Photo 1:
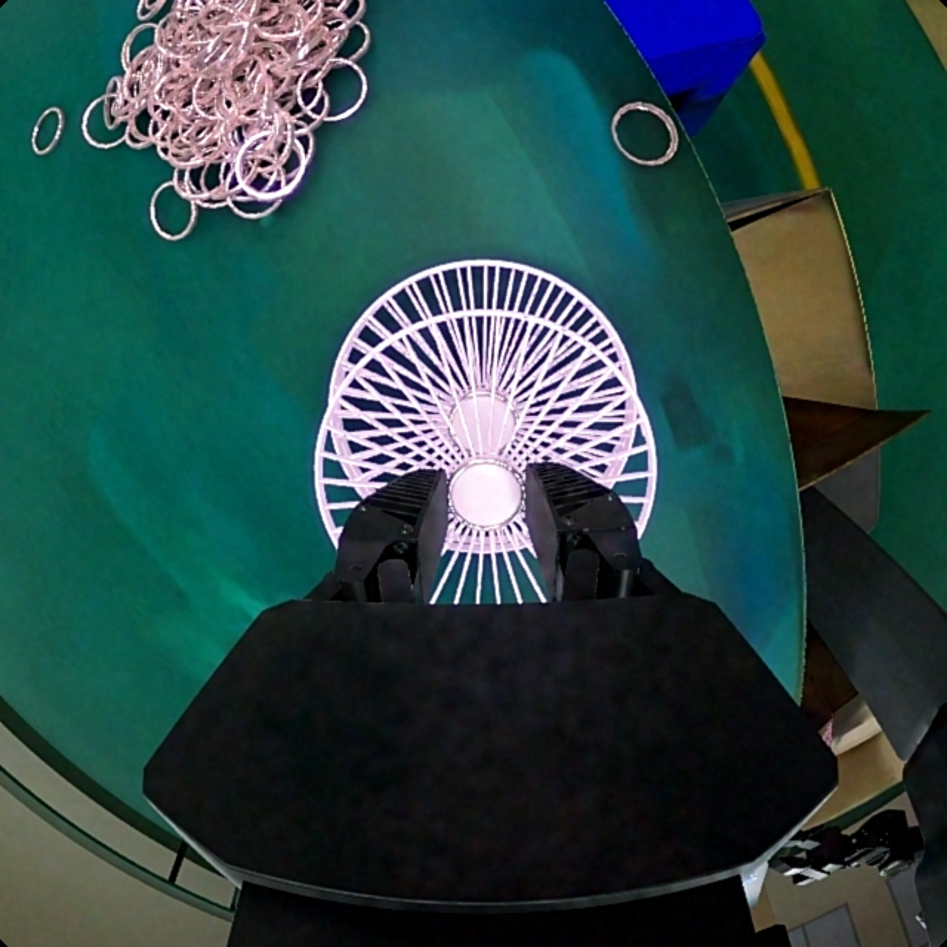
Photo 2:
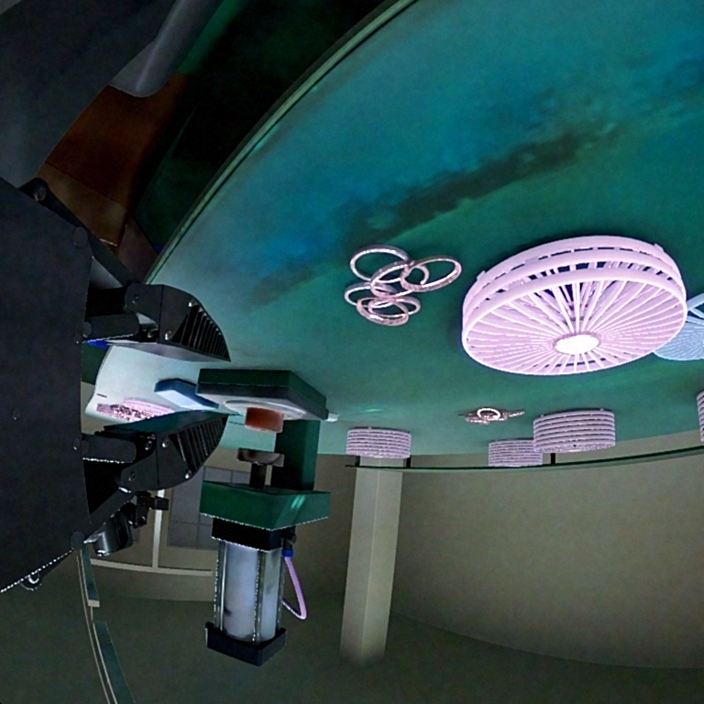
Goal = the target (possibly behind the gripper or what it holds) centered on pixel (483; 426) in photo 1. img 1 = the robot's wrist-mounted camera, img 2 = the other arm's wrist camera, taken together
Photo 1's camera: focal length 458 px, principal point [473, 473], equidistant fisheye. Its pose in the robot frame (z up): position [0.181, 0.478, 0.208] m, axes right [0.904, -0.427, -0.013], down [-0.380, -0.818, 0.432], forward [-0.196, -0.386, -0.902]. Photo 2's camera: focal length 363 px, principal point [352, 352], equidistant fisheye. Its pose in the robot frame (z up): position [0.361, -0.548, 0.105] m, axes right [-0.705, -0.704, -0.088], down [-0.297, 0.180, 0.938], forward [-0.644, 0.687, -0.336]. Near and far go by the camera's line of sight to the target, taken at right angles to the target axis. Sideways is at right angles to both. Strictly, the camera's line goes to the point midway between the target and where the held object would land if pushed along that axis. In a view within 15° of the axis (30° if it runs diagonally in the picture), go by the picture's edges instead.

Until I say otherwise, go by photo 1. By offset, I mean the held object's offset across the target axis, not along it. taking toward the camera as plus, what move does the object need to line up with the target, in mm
+18.8 mm
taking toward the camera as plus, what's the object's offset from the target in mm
-18.8 mm
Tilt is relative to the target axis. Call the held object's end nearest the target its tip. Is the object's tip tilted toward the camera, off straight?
No.
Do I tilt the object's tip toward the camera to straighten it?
Yes.
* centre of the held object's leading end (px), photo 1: [485, 484]
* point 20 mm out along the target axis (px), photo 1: [483, 443]
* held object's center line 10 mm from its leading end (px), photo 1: [486, 494]
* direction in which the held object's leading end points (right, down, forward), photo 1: [0.02, -0.35, 0.94]
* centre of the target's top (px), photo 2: [147, 412]
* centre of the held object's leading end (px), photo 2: [150, 420]
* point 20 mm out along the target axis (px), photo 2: [146, 419]
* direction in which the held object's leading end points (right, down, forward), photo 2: [0.17, -0.94, 0.30]
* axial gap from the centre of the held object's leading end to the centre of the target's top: 19.0 mm
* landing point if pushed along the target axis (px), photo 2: [151, 412]
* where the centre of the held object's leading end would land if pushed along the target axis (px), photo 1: [485, 465]
